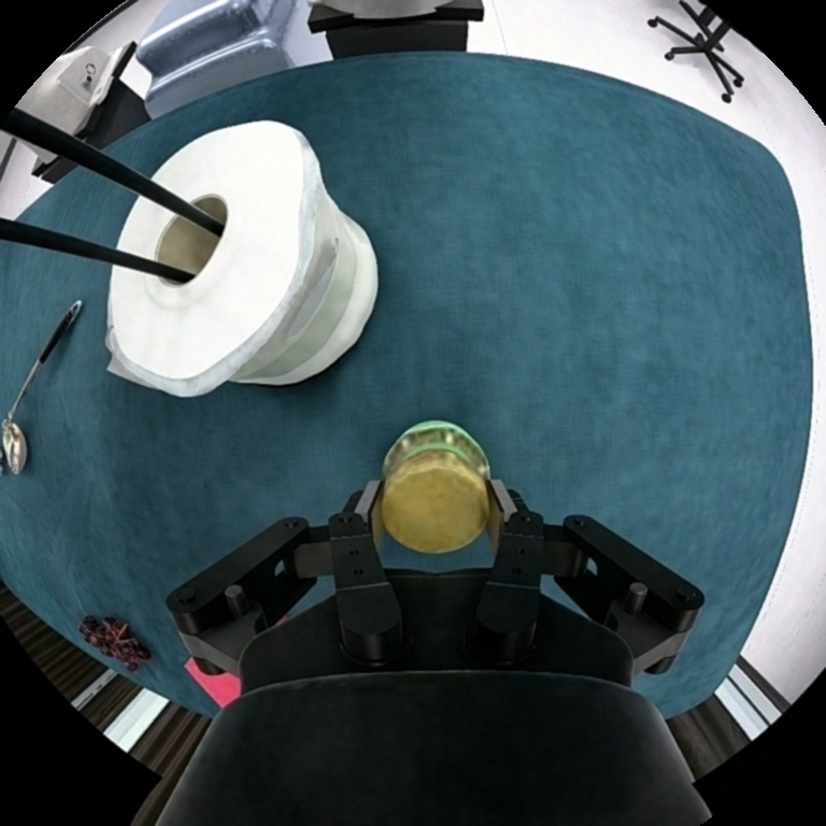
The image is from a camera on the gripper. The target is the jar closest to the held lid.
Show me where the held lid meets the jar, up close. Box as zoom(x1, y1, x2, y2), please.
zoom(370, 420, 530, 580)
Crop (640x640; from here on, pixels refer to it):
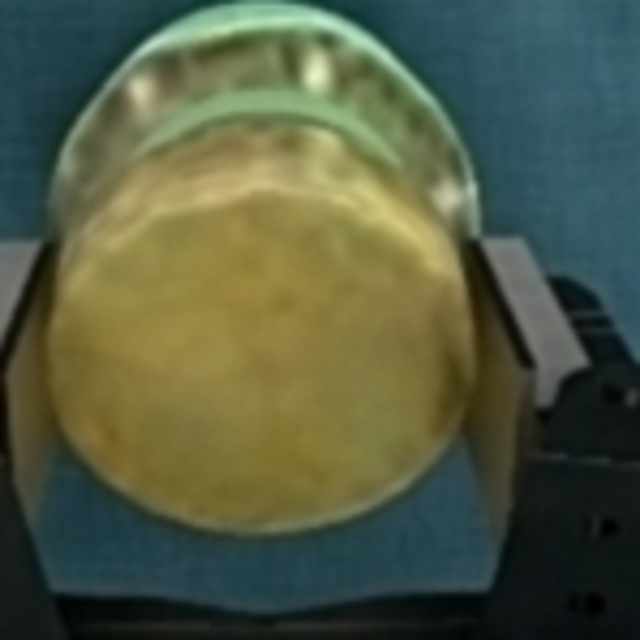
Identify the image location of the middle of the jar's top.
(264, 281)
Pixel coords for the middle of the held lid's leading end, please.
(259, 301)
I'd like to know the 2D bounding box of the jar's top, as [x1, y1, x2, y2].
[90, 110, 438, 439]
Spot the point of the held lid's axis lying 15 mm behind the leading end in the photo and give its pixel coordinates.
(260, 381)
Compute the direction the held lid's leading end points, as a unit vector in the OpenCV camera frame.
[0.05, -0.36, 0.93]
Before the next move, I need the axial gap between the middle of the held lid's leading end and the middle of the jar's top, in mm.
7.7 mm
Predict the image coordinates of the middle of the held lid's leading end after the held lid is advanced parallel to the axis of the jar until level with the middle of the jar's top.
(259, 280)
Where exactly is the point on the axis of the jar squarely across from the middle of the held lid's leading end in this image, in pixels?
(264, 302)
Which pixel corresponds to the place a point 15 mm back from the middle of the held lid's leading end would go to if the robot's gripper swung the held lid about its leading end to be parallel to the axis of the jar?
(260, 348)
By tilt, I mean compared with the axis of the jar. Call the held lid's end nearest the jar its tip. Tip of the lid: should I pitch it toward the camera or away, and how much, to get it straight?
Away, 15°
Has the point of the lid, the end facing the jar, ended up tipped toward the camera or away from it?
Toward the camera
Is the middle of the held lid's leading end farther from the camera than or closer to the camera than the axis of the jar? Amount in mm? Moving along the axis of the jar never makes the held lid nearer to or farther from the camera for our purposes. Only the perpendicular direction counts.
closer, 0.1 mm
